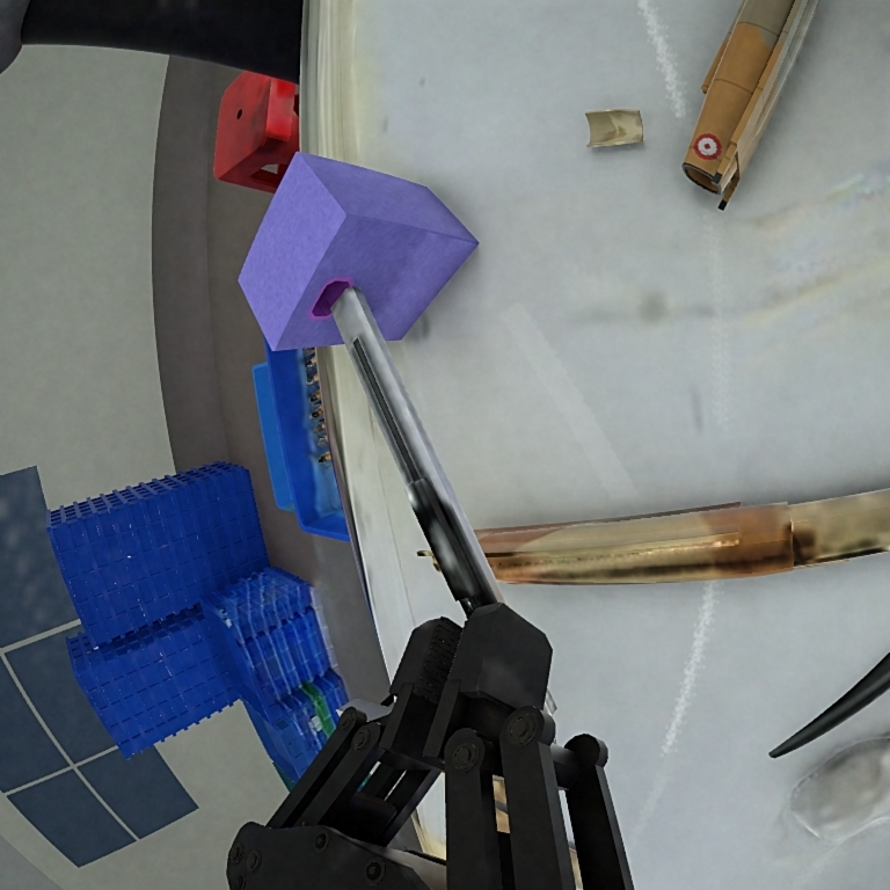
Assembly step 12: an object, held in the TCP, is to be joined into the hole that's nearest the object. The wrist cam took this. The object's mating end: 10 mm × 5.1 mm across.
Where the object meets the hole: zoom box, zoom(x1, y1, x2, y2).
zoom(270, 200, 470, 400)
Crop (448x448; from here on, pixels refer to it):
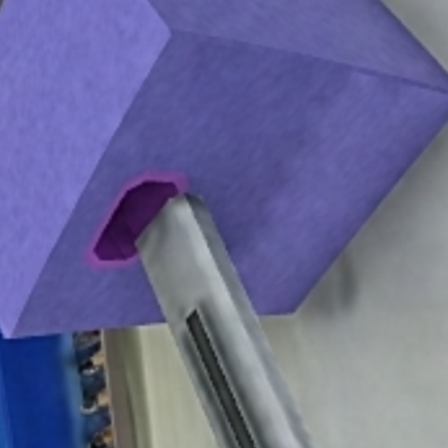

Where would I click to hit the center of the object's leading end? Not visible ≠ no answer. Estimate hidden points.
(168, 223)

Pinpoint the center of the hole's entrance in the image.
(135, 221)

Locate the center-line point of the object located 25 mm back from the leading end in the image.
(248, 407)

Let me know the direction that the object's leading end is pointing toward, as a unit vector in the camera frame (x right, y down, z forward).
[-0.42, -0.89, 0.19]

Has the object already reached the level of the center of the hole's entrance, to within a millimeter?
No

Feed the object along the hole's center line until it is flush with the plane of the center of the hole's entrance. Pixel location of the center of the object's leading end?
(151, 196)

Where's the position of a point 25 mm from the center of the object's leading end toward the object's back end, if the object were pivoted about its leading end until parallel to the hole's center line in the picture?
(277, 390)

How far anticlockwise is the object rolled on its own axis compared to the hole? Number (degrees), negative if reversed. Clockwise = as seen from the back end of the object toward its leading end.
-3

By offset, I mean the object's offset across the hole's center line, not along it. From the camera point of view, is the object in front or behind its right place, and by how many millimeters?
In front, 2.5 mm

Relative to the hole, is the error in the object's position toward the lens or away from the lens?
Toward the lens

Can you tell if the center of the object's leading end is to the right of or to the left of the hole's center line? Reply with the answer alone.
Right

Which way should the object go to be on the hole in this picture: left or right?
left

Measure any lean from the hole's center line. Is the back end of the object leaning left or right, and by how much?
Left, 8°

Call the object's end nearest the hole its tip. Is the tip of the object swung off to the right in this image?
Yes.

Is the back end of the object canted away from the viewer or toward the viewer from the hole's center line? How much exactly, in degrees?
Away, 1°

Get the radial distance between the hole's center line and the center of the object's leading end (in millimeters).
4.0 mm
